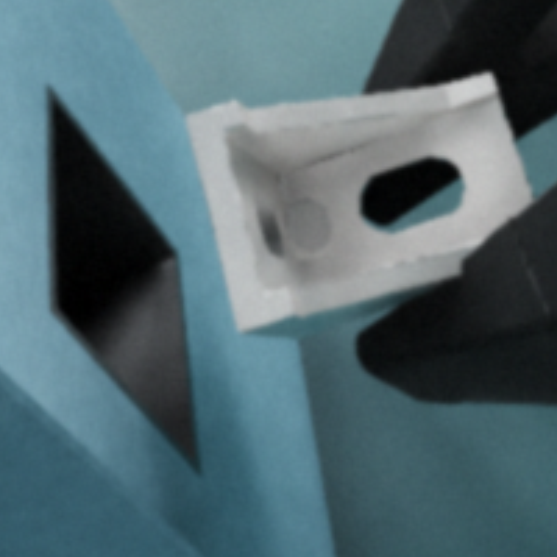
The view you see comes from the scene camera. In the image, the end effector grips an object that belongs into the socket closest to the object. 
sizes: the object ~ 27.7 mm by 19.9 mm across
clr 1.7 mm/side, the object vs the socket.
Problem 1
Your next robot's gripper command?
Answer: Swing the object's back end 2° toward the viewer, pivoting on its leading end. Twist it 27° clockwise, as seen from its back end. Then slide it straight in.

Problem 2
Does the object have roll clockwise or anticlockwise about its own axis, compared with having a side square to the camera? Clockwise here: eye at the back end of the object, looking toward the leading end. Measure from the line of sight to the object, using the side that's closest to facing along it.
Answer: Clockwise

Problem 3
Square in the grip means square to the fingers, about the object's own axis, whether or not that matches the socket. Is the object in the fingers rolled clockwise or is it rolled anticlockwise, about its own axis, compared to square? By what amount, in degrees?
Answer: 26° anticlockwise

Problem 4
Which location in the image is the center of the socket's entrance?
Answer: x=125, y=280

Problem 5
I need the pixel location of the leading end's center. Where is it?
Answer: x=242, y=234

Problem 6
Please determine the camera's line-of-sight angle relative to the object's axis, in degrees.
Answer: 80

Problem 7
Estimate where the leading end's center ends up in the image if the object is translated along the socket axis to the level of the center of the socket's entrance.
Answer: x=123, y=274
